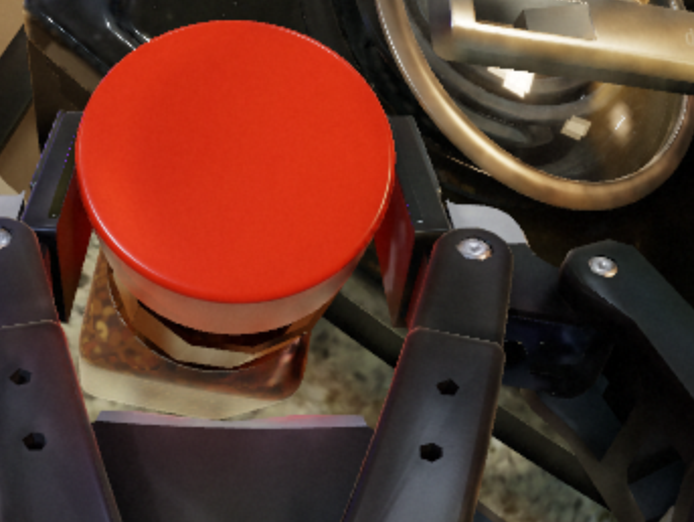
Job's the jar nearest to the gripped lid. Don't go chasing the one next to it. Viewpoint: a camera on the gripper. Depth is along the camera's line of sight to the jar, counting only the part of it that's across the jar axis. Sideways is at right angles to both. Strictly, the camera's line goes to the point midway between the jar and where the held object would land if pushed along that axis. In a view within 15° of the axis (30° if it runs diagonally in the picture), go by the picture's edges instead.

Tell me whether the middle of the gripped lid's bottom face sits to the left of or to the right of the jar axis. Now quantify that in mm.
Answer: 4 mm left
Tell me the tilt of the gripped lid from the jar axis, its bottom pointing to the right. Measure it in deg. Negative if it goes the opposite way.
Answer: 8
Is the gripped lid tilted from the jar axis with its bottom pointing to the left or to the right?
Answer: right
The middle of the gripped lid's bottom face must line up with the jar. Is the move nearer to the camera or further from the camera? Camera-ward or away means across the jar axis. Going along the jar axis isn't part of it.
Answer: nearer
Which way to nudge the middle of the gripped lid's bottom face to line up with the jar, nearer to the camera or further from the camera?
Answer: nearer
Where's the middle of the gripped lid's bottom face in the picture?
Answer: (232, 205)
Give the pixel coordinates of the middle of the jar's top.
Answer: (237, 238)
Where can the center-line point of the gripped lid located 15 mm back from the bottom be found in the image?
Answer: (234, 178)
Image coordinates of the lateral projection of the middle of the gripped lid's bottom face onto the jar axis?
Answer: (243, 229)
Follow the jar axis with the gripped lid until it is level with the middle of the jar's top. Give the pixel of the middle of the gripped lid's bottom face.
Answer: (227, 215)
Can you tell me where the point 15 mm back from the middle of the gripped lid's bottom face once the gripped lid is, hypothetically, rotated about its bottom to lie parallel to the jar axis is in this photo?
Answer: (247, 179)
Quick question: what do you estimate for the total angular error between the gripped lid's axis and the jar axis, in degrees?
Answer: 9
